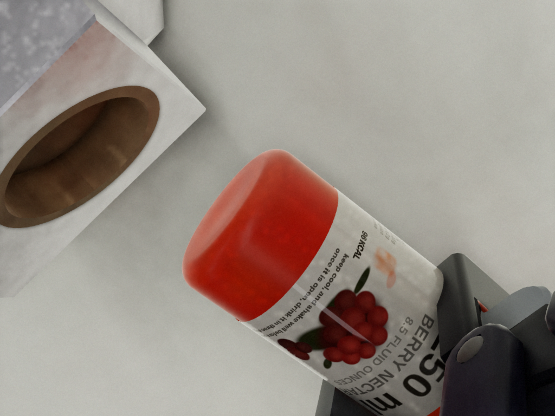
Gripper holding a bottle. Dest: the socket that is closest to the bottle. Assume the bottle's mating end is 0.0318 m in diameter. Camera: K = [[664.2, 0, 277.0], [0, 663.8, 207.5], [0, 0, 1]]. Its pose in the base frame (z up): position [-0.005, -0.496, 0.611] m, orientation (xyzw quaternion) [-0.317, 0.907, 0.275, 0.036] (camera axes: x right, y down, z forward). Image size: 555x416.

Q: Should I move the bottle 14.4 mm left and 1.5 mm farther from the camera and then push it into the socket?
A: No. Tilt the bottle's back end 13° left and 24° closer to the camera, pivoting on its leading end. Then make that move, and push it straight in.

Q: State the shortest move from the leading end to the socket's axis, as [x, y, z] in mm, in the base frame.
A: [2.7, 12.2, 7.5]

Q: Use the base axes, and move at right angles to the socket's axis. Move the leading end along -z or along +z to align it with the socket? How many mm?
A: 7.5 mm +z

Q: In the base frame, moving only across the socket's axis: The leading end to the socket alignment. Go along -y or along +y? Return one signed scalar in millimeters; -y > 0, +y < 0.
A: -12.2

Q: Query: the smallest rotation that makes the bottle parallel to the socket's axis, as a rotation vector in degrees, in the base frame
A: [2, 27, 4]

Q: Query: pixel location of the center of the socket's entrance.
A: (81, 159)

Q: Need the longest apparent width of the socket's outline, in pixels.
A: 173

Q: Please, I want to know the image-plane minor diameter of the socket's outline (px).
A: 74

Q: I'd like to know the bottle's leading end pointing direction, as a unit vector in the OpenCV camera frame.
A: [-0.77, -0.58, -0.25]

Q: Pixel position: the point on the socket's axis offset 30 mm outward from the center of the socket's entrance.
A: (178, 272)

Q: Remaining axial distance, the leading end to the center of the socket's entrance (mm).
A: 26.7 mm

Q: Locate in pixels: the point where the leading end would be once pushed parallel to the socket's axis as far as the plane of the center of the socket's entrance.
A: (135, 110)

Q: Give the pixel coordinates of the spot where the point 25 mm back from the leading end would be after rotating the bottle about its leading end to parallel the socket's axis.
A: (312, 305)
